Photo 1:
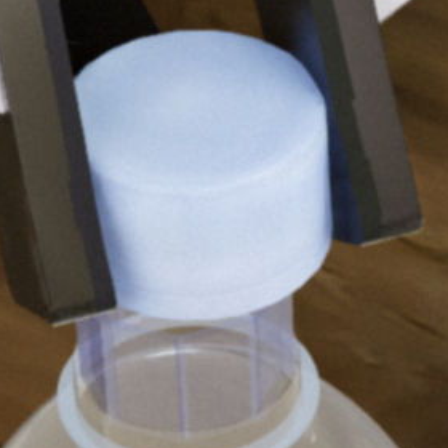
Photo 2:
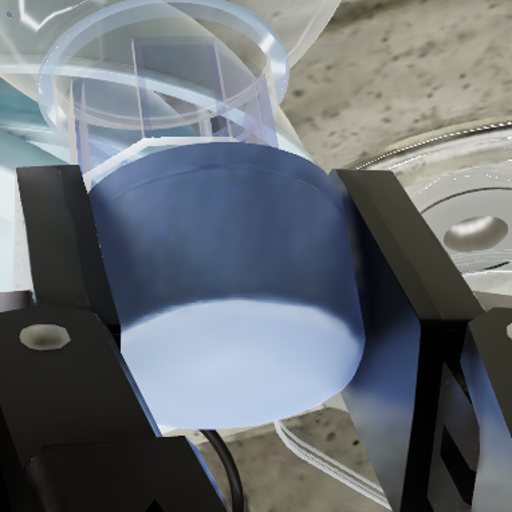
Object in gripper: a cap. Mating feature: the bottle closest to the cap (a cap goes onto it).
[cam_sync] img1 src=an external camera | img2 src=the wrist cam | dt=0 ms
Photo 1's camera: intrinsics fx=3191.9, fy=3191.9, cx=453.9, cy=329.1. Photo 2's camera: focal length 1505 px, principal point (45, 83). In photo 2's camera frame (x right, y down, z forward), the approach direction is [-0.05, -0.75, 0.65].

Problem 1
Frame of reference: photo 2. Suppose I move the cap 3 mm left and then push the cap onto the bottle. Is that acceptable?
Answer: Yes. It's already straight, so go ahead.
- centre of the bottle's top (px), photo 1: (181, 274)
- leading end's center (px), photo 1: (199, 234)
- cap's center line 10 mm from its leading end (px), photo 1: (195, 165)
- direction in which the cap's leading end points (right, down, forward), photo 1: [0.00, 0.75, 0.66]
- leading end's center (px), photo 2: (207, 221)
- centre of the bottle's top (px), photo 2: (177, 200)
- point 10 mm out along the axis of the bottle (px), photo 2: (187, 273)
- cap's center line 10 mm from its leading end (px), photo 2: (216, 298)
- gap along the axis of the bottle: 4 mm
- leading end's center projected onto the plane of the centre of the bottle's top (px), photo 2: (203, 193)
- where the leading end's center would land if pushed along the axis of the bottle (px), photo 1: (201, 261)
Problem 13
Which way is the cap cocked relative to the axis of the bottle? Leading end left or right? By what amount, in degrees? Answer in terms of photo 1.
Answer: 0°
